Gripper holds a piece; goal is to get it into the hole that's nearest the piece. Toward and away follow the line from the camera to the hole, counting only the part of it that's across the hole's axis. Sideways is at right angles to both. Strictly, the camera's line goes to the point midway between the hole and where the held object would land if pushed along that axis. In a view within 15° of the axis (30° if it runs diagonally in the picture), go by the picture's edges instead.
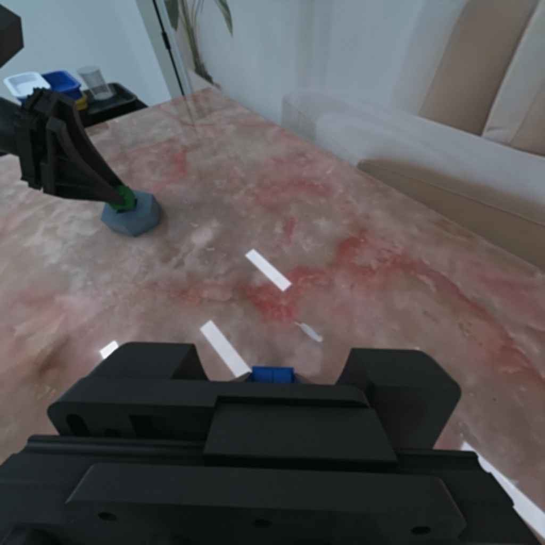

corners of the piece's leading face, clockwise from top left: [115, 197], [135, 195], [134, 207], [113, 210]

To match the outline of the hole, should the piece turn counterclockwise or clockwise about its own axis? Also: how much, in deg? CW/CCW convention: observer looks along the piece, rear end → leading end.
clockwise, 4°
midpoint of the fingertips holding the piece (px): [126, 196]
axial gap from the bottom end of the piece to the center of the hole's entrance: 9.7 mm

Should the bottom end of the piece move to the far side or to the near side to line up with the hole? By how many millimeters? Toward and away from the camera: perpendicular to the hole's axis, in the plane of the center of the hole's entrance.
Can't tell exactly from this view: probably between 1.0 mm to the near side and 11.0 mm to the far side. I'd look again from closer, or from another side.
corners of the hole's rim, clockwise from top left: [119, 201], [137, 198], [135, 211], [116, 213]
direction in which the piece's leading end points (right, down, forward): [-0.05, 0.49, 0.87]
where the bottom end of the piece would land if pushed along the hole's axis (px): [128, 206]
